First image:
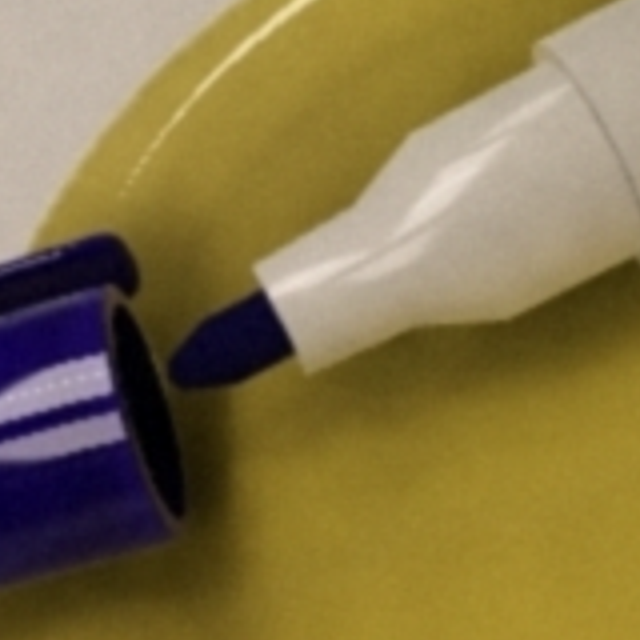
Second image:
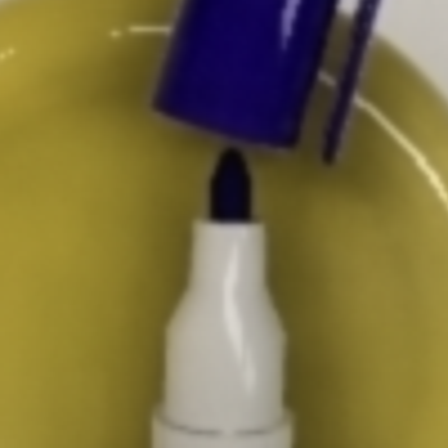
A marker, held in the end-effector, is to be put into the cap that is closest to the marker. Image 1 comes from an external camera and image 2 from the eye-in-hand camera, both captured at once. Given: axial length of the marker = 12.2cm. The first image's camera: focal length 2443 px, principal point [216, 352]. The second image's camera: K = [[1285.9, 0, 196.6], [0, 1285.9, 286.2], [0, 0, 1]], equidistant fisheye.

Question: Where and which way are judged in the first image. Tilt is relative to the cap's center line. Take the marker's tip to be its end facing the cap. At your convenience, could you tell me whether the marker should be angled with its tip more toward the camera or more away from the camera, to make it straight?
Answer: Away
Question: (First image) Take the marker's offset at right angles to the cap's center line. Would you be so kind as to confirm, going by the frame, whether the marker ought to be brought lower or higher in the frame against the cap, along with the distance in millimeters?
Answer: Lower, 1 mm
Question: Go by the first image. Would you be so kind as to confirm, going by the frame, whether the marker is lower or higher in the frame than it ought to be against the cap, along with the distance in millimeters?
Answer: Higher, 1 mm
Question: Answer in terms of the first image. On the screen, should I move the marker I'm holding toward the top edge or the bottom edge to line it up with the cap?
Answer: bottom
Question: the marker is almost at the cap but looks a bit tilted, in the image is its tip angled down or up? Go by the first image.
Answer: its tip is angled down.
